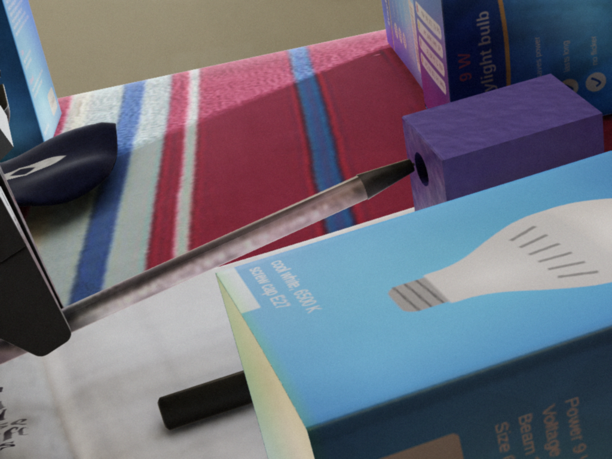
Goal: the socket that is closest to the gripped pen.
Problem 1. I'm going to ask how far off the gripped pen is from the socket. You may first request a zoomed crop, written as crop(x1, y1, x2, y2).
crop(280, 50, 450, 220)
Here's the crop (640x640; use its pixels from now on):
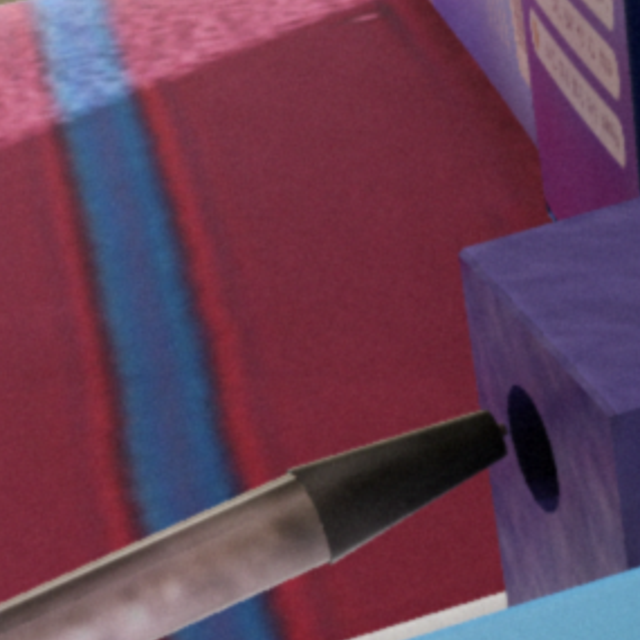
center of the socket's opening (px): [533, 449]
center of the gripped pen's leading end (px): [506, 427]
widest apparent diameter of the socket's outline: 134 px
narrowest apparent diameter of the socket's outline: 36 px
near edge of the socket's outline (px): [550, 444]
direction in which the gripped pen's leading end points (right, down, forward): [0.90, -0.41, 0.12]
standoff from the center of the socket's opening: 2.4 mm
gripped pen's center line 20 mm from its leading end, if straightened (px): [264, 499]
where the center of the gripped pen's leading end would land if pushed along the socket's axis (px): [535, 419]
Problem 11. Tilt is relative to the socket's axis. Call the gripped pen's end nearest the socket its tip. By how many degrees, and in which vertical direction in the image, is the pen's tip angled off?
8° up
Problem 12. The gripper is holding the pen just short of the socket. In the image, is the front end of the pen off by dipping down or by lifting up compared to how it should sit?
up
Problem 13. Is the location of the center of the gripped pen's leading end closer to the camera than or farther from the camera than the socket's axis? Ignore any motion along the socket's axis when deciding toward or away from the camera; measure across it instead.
closer
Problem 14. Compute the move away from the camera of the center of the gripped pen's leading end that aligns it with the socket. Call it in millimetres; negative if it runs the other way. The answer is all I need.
3.1
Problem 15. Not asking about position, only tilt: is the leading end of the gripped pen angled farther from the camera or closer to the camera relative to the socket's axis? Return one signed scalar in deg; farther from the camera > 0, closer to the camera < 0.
-3
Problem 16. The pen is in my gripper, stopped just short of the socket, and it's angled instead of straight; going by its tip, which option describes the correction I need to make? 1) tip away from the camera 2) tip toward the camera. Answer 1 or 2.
1
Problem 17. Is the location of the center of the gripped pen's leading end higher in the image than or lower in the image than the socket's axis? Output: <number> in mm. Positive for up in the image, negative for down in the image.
2.2
